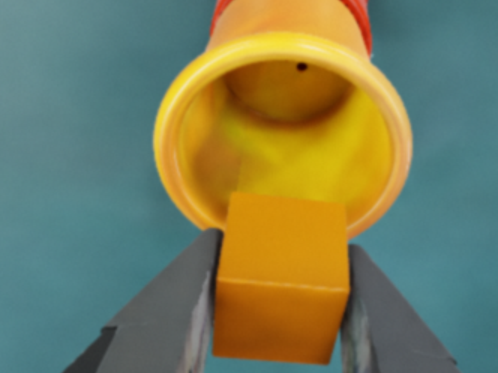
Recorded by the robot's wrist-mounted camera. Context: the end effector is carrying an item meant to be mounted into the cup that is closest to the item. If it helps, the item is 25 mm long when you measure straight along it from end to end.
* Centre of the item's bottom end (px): (282, 236)
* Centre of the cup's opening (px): (284, 163)
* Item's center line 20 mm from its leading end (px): (278, 306)
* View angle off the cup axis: 33°
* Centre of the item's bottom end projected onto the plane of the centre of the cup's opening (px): (284, 206)
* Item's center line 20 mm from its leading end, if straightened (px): (280, 301)

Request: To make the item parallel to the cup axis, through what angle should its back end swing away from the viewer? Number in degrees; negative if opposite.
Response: -5

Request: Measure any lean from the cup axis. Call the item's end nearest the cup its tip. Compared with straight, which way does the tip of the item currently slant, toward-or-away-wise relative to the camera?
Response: Toward the camera

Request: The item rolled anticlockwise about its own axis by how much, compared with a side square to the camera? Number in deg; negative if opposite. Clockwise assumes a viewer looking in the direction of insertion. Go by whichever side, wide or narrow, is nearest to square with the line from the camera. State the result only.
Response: -4

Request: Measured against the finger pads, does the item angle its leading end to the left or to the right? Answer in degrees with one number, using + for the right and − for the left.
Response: 1

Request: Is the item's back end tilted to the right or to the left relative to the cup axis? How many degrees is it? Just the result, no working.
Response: Left, 1°

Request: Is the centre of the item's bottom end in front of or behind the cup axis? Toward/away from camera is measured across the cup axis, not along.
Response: Behind

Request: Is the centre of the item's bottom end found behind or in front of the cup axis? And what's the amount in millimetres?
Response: Behind, 12.7 mm
